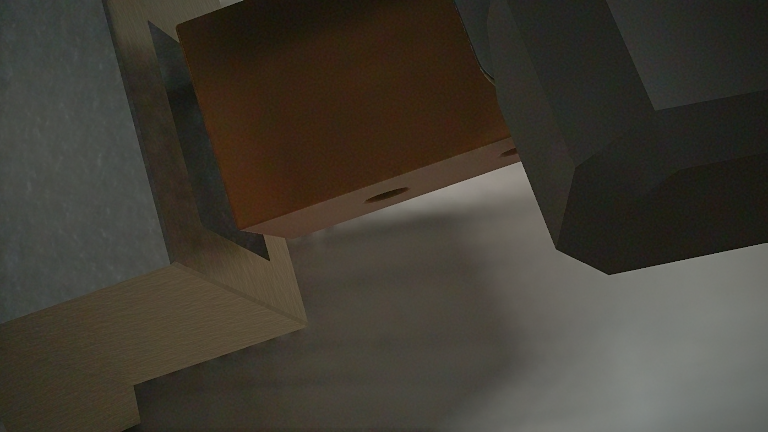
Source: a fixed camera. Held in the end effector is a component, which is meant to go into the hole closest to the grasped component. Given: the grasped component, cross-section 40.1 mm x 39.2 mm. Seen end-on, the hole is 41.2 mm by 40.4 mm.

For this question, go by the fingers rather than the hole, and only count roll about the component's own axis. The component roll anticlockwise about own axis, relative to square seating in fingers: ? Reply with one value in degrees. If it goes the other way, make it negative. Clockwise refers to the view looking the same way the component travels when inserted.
25
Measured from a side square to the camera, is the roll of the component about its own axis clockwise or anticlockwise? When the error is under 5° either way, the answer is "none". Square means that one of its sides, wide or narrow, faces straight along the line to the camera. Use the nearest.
Clockwise
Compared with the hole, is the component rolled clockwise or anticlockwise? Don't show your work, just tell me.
Anticlockwise
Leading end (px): (234, 137)
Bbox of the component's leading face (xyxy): [172, 25, 291, 240]
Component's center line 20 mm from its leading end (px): (330, 102)
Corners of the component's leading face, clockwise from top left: (172, 25), (232, 52), (291, 240), (236, 231)
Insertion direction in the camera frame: [-0.93, 0.32, 0.19]
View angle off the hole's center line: 75°
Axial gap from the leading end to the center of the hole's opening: 4.8 mm
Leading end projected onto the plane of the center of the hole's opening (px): (211, 145)
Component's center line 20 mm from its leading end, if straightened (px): (330, 102)
